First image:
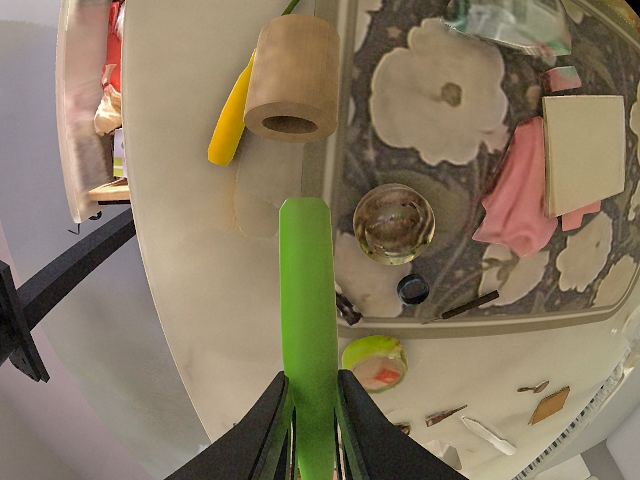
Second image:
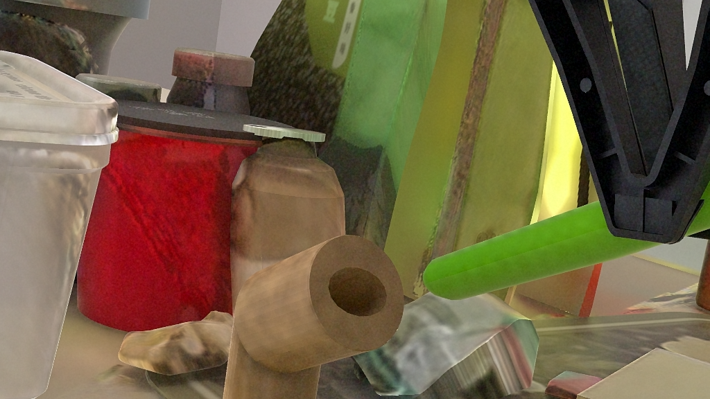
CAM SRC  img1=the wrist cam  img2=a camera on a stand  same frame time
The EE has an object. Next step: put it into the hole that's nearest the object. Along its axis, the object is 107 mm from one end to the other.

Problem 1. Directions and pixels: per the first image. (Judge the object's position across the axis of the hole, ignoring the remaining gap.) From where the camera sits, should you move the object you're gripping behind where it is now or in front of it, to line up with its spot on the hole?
In front
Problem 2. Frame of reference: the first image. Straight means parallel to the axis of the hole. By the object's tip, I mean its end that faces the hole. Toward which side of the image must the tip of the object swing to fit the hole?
Right
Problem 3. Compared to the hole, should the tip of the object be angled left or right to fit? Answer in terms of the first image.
Right.
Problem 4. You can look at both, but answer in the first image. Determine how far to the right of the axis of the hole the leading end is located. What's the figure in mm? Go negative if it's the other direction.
6.6
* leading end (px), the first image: [304, 200]
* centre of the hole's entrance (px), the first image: [289, 125]
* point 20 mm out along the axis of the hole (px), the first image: [284, 183]
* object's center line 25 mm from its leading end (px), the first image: [307, 280]
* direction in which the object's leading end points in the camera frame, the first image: [-0.04, -1.00, 0.07]
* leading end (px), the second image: [440, 281]
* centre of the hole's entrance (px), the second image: [358, 291]
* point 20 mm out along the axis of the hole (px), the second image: [406, 274]
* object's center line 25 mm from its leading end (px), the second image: [520, 256]
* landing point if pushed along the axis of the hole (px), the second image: [379, 301]
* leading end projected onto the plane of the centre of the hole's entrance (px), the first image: [309, 130]
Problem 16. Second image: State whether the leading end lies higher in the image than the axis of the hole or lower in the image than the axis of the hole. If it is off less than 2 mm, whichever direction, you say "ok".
lower
